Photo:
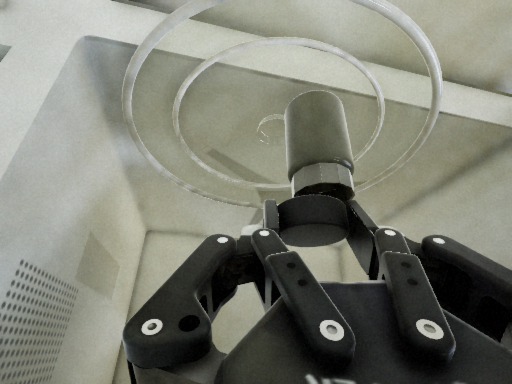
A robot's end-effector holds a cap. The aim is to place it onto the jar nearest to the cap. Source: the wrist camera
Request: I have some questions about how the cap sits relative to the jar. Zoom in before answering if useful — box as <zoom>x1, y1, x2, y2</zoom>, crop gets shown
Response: <zoom>230, 150, 370, 290</zoom>
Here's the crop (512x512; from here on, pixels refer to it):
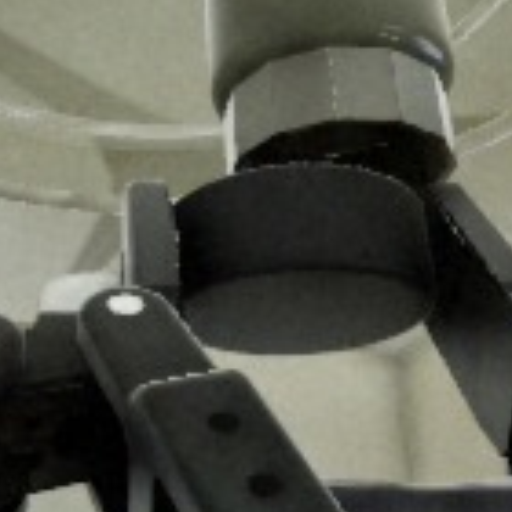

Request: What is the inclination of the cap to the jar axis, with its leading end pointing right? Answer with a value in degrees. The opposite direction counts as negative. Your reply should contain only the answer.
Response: 0

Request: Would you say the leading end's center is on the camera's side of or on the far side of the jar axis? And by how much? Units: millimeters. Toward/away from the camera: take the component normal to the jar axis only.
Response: Far side, 1.8 mm
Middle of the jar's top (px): (340, 175)
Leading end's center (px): (288, 219)
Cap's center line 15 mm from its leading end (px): (296, 305)
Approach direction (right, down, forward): [0.02, -0.87, 0.49]
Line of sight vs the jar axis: 62 degrees
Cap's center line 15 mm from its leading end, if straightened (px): (296, 304)
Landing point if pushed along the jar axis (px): (285, 185)
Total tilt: 1 degree
